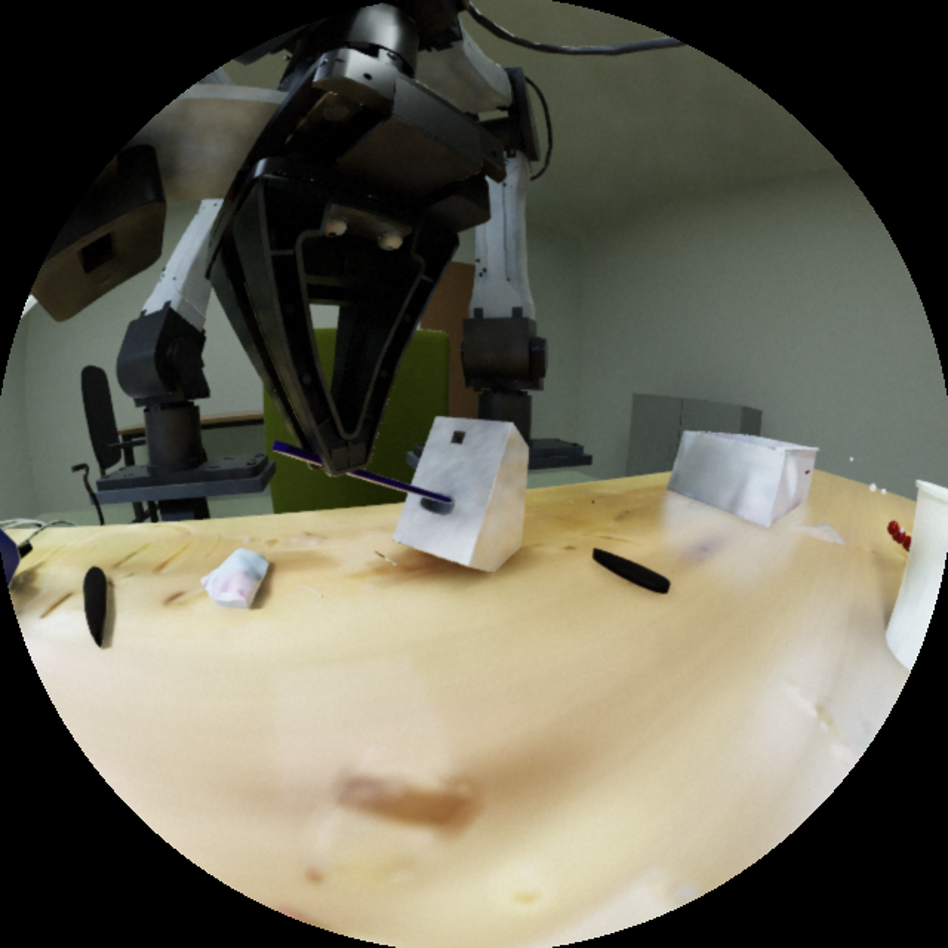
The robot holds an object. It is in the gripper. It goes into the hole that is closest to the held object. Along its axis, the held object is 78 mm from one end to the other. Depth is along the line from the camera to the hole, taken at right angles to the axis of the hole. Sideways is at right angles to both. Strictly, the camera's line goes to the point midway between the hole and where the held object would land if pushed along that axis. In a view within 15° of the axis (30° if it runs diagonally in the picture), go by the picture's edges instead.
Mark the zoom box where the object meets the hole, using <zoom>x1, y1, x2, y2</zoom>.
<zoom>360, 400, 510, 550</zoom>
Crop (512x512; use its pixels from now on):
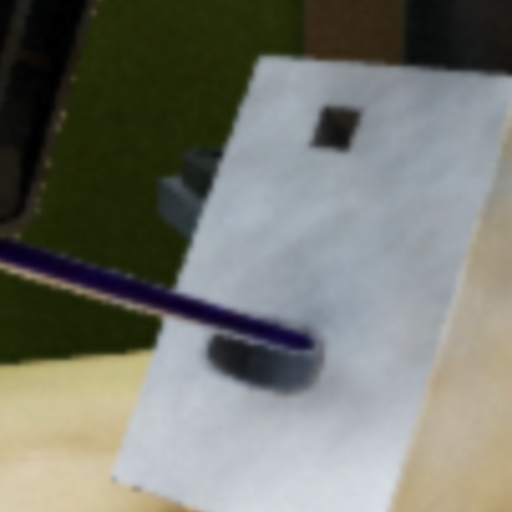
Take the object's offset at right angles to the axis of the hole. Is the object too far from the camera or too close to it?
Too close to the camera, by 4.0 mm.
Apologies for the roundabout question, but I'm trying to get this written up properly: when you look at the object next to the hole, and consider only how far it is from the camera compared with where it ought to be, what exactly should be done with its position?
Move it farther from the camera
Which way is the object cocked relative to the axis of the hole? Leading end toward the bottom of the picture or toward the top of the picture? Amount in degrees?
up, 9°
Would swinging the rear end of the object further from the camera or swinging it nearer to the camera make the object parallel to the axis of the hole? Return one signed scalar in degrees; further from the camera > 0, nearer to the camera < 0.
-7
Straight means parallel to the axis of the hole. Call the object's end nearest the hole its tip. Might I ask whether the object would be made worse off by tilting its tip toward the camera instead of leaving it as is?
Yes
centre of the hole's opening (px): (260,351)
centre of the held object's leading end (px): (294,342)
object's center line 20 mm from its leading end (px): (182,308)
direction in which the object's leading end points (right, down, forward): [0.57, 0.25, 0.78]
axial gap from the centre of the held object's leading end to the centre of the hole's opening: 0.2 mm
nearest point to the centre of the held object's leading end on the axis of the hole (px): (259,350)
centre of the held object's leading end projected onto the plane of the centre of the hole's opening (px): (295,342)
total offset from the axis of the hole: 5.1 mm
